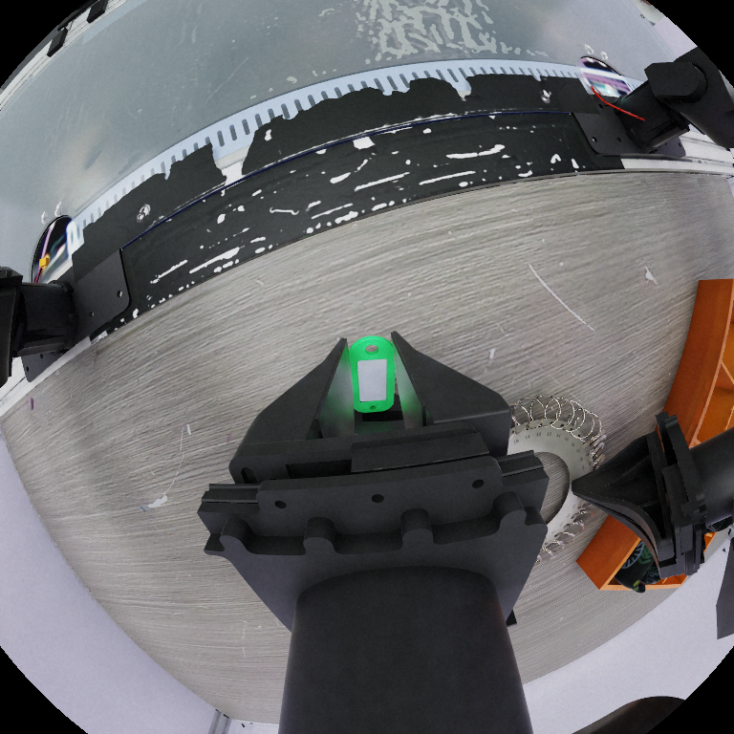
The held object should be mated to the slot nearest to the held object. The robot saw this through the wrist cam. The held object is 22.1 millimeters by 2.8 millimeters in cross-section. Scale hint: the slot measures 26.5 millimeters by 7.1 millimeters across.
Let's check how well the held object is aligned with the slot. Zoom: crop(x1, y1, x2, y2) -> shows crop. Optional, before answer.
crop(310, 300, 460, 450)
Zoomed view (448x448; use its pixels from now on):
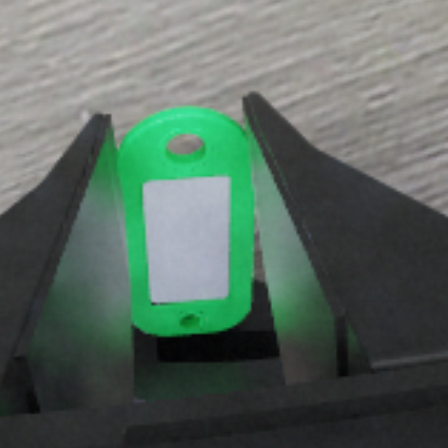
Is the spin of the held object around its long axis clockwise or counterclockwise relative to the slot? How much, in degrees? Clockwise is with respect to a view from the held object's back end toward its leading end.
Counterclockwise, 3°
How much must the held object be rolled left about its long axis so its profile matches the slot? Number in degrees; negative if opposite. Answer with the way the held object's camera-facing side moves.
3
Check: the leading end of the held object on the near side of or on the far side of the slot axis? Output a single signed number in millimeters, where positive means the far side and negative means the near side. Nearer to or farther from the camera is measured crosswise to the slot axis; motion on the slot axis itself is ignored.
0
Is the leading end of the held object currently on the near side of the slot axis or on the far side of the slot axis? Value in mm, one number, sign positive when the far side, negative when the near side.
0
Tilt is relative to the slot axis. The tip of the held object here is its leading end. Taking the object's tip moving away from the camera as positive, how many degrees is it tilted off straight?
-2°
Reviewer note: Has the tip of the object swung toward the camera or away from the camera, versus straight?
The tip has swung 2° toward the camera.
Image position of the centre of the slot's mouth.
[227, 346]
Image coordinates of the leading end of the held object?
[190, 330]
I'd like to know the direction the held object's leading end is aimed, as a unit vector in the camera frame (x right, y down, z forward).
[0.03, 0.75, 0.66]
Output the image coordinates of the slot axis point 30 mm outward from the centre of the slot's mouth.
[230, 234]
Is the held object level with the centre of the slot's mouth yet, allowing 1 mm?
No
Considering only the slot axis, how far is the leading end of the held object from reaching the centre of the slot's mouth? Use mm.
5 mm
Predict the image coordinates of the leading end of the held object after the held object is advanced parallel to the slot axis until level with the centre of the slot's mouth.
[190, 348]
